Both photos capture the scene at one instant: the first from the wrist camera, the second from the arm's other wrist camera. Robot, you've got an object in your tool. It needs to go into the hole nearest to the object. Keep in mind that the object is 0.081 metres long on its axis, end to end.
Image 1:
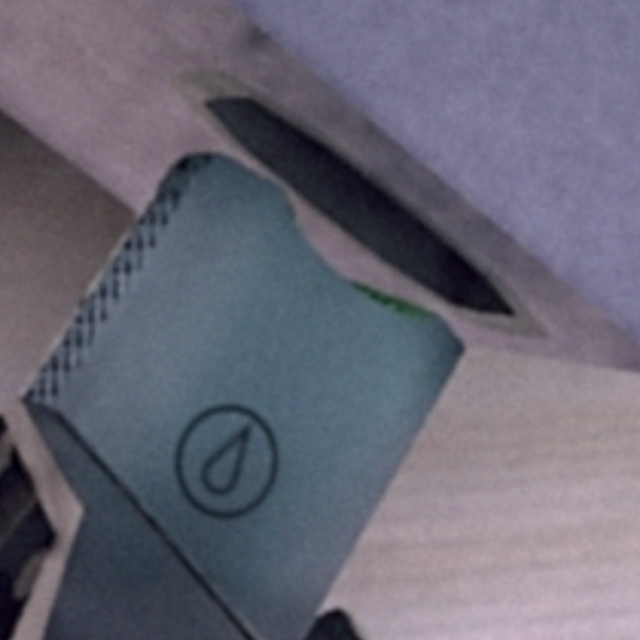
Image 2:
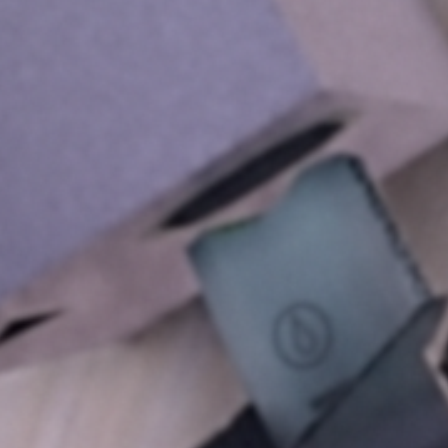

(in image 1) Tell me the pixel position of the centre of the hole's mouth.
(360, 209)
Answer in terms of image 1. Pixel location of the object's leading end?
(320, 255)
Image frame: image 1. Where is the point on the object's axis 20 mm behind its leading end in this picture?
(172, 499)
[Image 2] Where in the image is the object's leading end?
(273, 203)
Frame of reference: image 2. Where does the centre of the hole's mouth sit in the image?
(251, 177)
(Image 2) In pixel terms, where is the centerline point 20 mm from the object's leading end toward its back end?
(344, 351)
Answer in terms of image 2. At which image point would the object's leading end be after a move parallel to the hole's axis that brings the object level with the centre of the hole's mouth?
(258, 176)
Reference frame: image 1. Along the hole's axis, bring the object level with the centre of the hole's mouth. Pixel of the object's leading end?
(350, 210)
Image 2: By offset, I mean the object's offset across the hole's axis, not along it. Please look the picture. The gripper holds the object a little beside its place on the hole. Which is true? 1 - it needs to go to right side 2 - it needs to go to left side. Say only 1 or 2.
2
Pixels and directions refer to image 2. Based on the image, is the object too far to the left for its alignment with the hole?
No
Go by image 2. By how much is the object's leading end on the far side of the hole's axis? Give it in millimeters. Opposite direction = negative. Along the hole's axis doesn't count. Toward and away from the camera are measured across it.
1.6
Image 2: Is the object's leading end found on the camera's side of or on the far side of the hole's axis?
far side
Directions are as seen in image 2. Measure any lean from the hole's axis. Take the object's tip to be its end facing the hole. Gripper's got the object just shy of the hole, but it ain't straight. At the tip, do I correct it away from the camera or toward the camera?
Toward
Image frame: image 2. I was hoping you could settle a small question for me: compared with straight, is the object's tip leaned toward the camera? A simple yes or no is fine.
No
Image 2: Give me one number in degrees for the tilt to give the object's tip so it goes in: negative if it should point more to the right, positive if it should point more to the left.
+2°
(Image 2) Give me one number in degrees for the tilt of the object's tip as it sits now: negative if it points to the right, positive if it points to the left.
-2°
